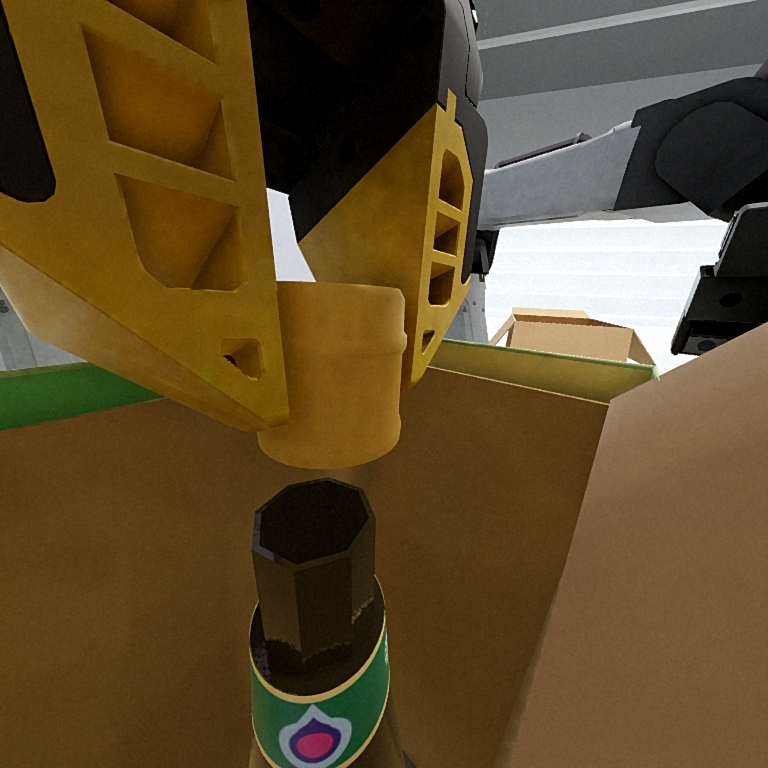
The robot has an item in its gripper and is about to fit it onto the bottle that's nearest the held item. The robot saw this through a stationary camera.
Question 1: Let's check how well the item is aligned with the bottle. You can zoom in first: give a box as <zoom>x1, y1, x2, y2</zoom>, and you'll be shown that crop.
<zoom>40, 160, 480, 600</zoom>
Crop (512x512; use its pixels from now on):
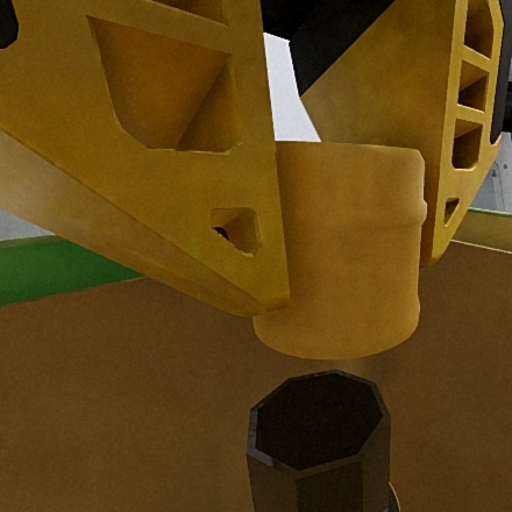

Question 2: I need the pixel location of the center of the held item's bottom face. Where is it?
(339, 314)

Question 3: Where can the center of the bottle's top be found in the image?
(320, 411)

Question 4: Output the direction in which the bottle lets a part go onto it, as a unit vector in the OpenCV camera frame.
[-0.04, 0.95, 0.31]

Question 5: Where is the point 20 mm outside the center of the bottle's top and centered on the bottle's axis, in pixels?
(315, 323)

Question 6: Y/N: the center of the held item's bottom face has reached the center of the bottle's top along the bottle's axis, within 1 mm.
No

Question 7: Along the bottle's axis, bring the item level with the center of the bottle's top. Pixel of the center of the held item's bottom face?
(341, 380)

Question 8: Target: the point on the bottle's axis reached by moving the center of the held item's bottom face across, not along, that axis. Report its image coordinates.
(316, 338)

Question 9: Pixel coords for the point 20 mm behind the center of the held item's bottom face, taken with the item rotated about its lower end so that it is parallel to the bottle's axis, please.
(337, 222)

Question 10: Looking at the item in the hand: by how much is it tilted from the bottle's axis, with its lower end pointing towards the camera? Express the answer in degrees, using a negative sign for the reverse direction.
1.2

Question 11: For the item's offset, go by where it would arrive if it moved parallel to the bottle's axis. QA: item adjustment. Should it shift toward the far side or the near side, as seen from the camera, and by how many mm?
Near side, 8.9 mm

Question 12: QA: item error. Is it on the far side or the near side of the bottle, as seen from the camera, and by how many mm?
Far side, 8.9 mm

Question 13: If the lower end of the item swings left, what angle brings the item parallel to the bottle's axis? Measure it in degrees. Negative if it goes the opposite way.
-0.7
